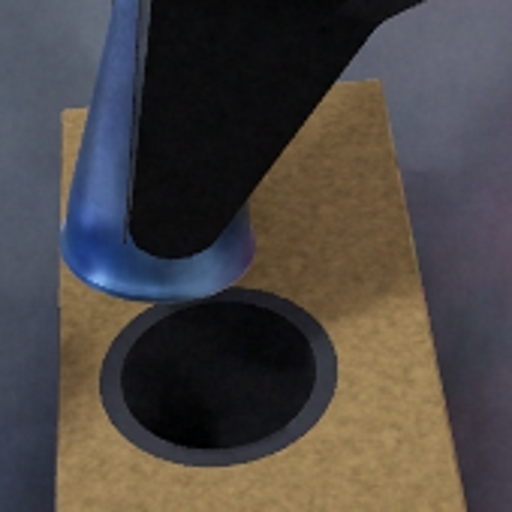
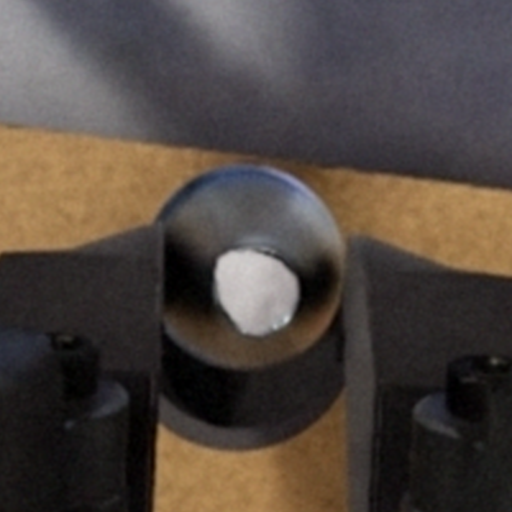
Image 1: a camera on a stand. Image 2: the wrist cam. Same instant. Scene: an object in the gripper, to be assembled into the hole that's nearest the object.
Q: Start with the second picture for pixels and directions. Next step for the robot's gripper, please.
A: Swing the object's rear end 6.7° left and 8.8° up in the image, pivoting on its leading end. Move the object 2.2 mm left and 3.9 mm down in the image. Then guide it straight in.
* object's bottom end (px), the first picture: [157, 244]
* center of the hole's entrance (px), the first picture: [218, 372]
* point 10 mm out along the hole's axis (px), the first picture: [209, 302]
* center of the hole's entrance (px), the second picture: [235, 323]
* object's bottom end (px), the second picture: [243, 266]
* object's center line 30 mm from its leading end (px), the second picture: [257, 290]
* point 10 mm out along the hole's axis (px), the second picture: [226, 316]
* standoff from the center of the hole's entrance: 16.8 mm
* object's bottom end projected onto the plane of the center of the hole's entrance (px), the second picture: [258, 282]
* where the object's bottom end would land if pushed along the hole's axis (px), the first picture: [175, 364]
